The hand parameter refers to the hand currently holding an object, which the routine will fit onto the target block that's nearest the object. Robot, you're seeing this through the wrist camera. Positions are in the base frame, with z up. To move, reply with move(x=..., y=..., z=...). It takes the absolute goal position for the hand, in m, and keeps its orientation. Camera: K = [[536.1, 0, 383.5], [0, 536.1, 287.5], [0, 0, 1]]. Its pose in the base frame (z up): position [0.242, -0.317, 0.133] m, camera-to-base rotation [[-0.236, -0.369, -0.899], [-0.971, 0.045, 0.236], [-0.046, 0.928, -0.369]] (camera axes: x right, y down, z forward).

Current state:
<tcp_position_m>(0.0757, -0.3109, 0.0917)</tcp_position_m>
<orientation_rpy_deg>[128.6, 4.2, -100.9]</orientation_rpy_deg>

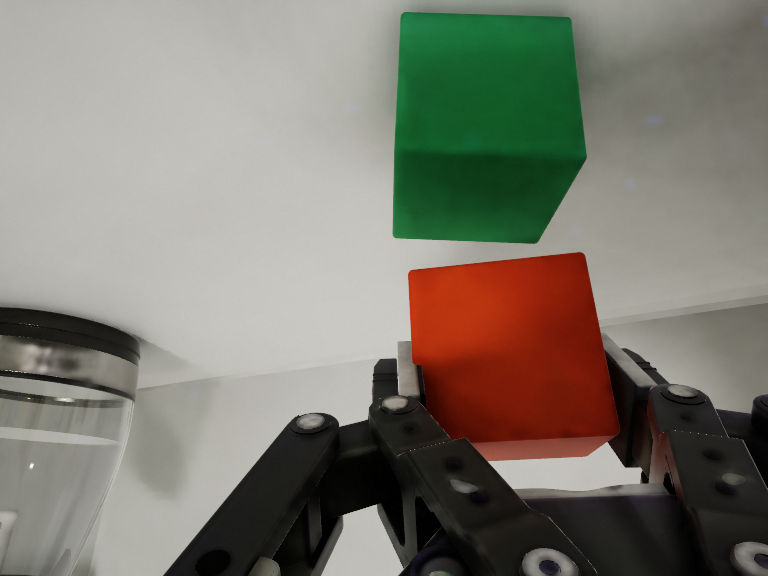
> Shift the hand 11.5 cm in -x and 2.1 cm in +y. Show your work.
Now at (0.0757, -0.3109, 0.0917)
Move by (-0.1150, 0.0210, 0.0000)
x: 0.0757 - 0.1150 = -0.0393
y: -0.3109 + 0.0210 = -0.2899
z: 0.0917 + 0.0000 = 0.0917
Answer: move(x=-0.0393, y=-0.2899, z=0.0917)
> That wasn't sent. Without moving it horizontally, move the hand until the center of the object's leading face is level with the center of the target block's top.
move(x=0.0757, y=-0.3109, z=0.0730)
